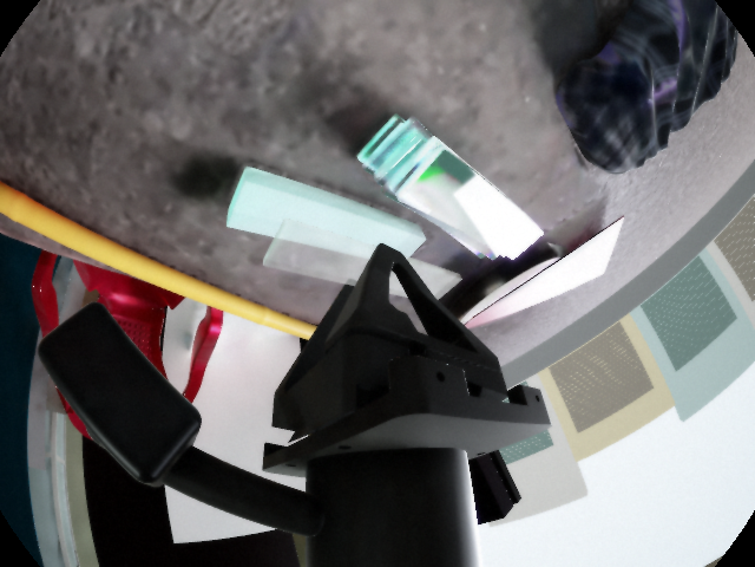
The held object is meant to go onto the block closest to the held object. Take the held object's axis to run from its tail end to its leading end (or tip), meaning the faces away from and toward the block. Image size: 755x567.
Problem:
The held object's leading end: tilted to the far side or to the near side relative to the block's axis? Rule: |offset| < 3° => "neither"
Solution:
neither

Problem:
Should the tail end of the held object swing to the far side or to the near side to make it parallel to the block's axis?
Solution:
far side

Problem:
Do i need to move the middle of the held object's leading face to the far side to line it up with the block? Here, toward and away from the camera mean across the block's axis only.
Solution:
no

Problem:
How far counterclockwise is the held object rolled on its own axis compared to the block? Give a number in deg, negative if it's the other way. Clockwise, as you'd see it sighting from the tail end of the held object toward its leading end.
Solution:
-0.1
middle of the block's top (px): [338, 232]
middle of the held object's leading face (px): [376, 266]
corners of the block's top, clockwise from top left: [243, 180], [427, 239], [400, 267], [225, 227]
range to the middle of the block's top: 17.4 cm
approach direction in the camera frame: [-0.29, -0.79, 0.54]
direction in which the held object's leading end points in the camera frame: [-0.24, -0.79, 0.57]
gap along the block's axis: 24.2 mm
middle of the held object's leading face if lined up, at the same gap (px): [347, 264]
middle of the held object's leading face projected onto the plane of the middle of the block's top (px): [364, 236]
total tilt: 3.0°
